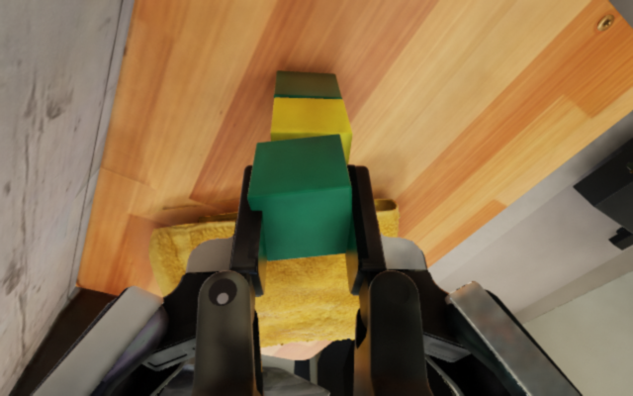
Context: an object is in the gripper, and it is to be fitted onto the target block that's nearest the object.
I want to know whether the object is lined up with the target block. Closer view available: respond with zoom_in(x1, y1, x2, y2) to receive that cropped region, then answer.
zoom_in(220, 100, 390, 270)
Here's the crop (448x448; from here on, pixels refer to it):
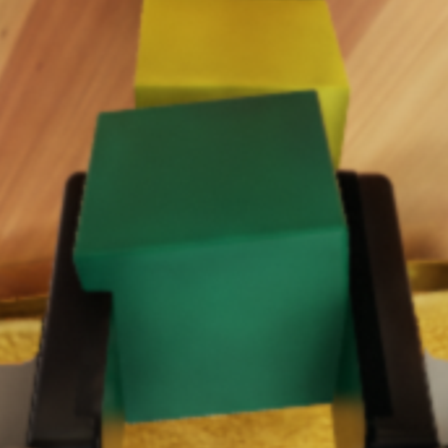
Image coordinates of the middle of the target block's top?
(239, 175)
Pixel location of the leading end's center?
(219, 187)
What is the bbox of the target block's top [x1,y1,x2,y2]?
[132, 83, 353, 253]
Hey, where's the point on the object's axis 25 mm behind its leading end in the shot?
(224, 311)
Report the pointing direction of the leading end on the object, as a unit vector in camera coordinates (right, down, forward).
[-0.05, -0.66, 0.75]
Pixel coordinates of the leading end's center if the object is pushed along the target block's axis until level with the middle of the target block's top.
(219, 176)
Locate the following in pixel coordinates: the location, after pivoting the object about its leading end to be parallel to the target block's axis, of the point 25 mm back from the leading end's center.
(224, 312)
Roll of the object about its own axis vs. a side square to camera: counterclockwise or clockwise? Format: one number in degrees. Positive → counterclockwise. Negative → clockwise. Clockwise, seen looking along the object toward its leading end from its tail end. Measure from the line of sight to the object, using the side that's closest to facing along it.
5
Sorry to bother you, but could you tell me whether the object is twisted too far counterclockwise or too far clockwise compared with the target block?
Counterclockwise
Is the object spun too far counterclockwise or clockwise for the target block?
Counterclockwise
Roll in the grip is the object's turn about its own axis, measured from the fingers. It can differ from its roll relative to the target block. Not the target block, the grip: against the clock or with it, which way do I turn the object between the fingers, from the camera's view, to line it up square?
with
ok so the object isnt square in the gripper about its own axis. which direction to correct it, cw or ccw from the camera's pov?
cw
